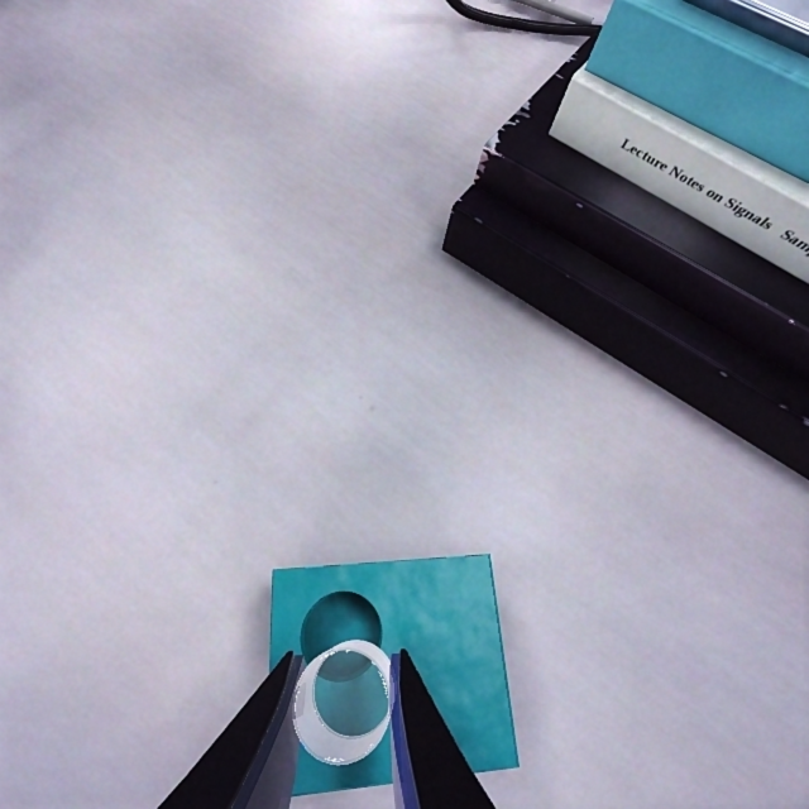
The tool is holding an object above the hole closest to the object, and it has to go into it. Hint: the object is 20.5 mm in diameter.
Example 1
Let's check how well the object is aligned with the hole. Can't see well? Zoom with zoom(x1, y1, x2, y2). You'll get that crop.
zoom(200, 509, 500, 809)
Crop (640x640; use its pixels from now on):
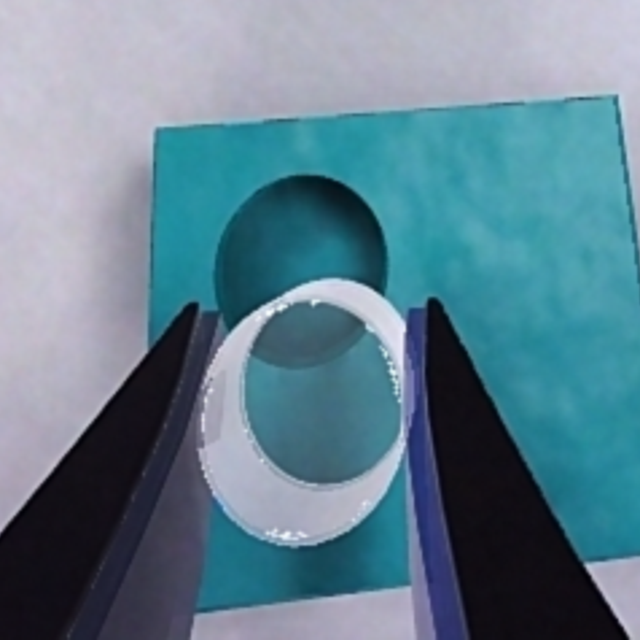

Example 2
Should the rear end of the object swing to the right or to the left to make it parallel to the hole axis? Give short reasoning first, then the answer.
Leading end at (328, 381)
20 mm back along its center line: (308, 407)
If it were straight, that would be at (327, 422)
The difference has a component of 19.9 px to the left
At about 10.59 px/mm, that's 19.9 / 10.59 = 1.9 mm
Its rear end leans asin(1.9 / 20) = 5° that way, so its leading end points to the right
Answer: Right

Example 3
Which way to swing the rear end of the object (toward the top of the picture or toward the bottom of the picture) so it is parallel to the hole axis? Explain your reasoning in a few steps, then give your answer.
Leading end at (328, 381)
20 mm back along its center line: (308, 407)
If it were straight, that would be at (327, 422)
The difference has a component of 15.1 px toward the top of the picture
At about 12.44 px/mm, that's 15.1 / 12.44 = 1.2 mm
Its rear end leans asin(1.2 / 20) = 3° that way, so its leading end points toward the bottom of the picture
Answer: Down

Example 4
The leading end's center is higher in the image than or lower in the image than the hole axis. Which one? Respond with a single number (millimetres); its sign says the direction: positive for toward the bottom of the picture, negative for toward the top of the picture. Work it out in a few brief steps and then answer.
Leading end at (328, 381), hole at (301, 268)
Gap along the axis ≈ 8.4 mm
Pushed straight in, it lands at (329, 367)
Its miss has a component of 99.8 px toward the bottom of the picture
Scale that way ≈ 9.24 px/mm
Offset = 99.8 / 9.24 = 10.8 mm
Answer: 10.8
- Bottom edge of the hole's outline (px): (297, 369)
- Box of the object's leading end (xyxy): [238, 279, 418, 491]
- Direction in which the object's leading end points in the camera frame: [0.00, 0.44, 0.90]
